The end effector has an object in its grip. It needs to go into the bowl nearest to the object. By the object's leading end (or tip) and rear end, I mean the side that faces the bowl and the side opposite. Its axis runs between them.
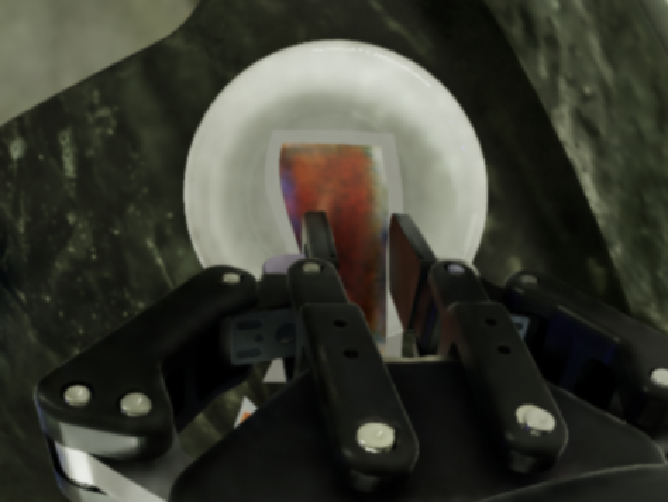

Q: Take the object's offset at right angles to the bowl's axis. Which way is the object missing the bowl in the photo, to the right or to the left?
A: It's missing it to the left.

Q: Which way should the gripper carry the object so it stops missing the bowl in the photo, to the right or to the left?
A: It should carry it to the right.

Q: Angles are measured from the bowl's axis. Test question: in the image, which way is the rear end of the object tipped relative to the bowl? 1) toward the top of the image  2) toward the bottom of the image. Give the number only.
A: 1

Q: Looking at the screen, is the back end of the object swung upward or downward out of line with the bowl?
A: upward

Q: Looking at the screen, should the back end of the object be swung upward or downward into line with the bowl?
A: downward

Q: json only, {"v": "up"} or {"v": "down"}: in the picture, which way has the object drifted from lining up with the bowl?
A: {"v": "down"}

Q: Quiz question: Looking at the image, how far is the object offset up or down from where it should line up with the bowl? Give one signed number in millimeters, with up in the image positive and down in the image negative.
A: -24.3 mm

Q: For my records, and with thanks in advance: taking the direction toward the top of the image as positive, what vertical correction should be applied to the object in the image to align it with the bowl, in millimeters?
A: +24.3 mm
